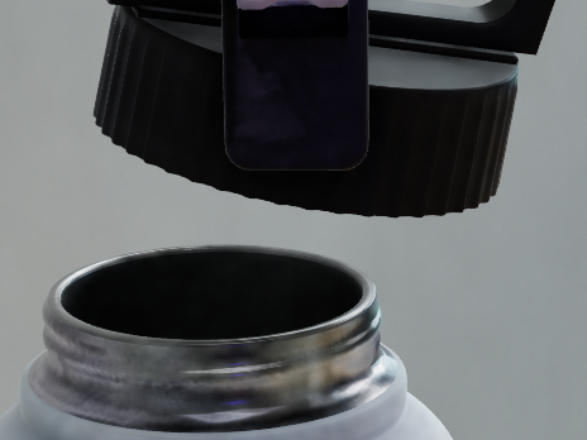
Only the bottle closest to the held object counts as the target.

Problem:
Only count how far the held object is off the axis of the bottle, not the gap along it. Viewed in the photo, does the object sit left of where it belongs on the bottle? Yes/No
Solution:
No

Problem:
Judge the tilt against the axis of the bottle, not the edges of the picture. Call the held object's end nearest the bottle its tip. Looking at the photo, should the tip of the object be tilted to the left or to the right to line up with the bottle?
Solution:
To the right.

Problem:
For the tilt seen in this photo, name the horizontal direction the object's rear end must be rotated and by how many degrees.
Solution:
Left, 11°

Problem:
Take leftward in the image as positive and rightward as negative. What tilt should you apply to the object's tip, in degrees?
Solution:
-11°

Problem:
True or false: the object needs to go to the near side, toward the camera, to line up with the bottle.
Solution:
False
